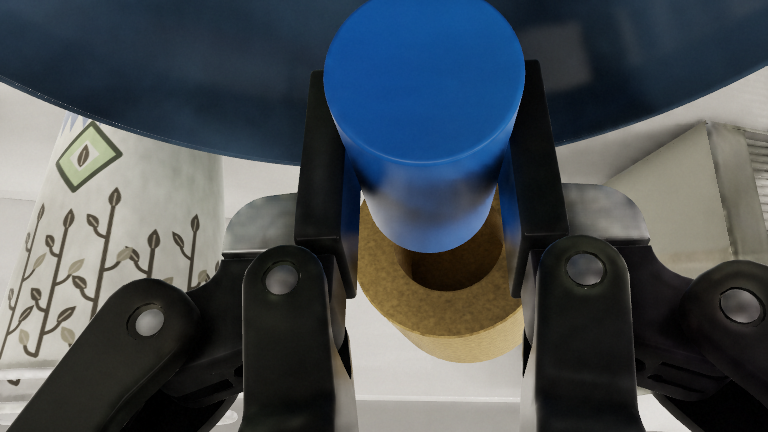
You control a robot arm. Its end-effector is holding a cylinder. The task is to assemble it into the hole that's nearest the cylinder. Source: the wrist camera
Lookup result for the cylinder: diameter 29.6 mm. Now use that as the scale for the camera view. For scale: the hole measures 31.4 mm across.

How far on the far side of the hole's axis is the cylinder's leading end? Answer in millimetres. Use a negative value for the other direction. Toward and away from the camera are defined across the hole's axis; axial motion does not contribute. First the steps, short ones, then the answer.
Leading end at (429, 192), hole at (447, 237)
Gap along the axis ≈ 31.9 mm
Pushed straight in, it lands at (446, 235)
Its miss has a component of 1.5 px away from the camera
Scale that way ≈ 3.32 px/mm
Offset = 1.5 / 3.32 = 0.5 mm
=> +0.5
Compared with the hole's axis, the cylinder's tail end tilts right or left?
right
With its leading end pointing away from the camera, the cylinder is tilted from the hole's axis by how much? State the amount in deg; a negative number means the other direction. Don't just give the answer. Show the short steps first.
Leading end at (429, 192)
50 mm back along its center line: (424, 100)
If it were straight, that would be at (382, 76)
The difference has a component of 35.9 px towards the camera
At about 5.13 px/mm, that's 35.9 / 5.13 = 7.0 mm
Its tail end leans asin(7.0 / 50) = 8° that way, so its leading end points away from the camera
=> +8
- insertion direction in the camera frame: [0.22, 0.35, 0.91]
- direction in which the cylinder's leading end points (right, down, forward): [0.09, 0.26, 0.96]
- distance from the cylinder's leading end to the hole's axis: 0.5 mm
